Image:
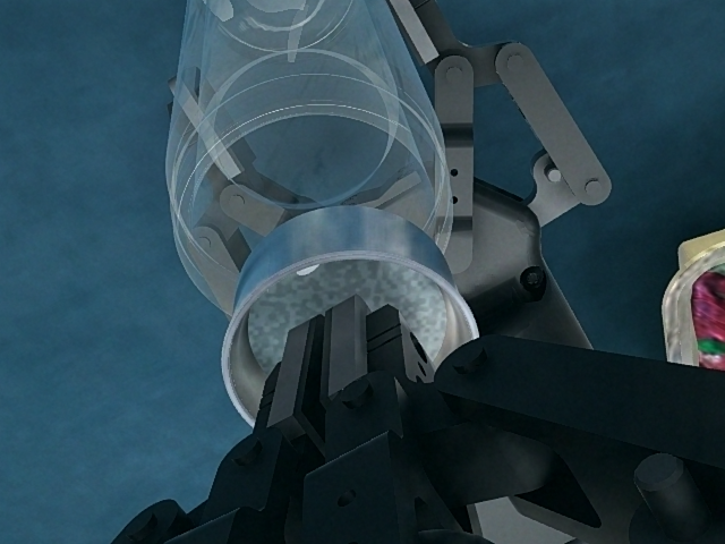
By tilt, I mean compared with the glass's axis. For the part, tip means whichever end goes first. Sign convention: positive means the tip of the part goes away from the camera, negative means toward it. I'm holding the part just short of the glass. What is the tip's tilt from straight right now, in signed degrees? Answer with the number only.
4
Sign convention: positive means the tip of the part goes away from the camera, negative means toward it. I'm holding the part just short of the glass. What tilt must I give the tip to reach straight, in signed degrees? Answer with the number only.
-4
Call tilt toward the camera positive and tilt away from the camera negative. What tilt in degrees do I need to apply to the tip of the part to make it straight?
+4°
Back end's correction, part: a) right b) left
a
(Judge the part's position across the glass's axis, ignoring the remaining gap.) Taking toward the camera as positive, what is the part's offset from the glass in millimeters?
-12.5 mm
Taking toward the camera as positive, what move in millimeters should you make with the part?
12.5 mm
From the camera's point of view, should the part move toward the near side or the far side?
Toward the near side.
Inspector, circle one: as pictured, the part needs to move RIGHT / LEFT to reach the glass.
Left
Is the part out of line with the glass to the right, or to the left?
right
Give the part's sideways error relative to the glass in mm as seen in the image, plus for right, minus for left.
+3.9 mm
